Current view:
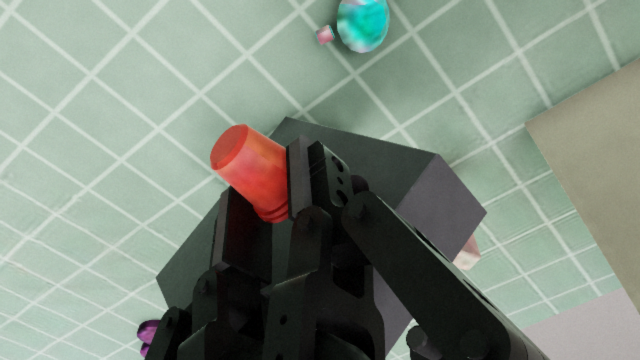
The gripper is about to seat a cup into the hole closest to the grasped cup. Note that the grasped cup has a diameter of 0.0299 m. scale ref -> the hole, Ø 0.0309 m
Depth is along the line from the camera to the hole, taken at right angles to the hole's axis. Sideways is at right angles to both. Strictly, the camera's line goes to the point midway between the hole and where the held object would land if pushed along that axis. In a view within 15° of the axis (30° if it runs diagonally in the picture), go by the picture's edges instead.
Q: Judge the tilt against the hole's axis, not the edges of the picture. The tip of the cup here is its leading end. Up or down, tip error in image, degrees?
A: Up 4°

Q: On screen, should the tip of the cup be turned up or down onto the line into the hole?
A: down

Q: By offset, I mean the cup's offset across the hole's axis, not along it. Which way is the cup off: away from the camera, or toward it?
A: away

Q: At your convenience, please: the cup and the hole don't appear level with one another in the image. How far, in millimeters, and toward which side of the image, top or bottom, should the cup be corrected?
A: Toward the top, 8.5 mm

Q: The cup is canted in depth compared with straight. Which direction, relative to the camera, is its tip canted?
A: Away from the camera
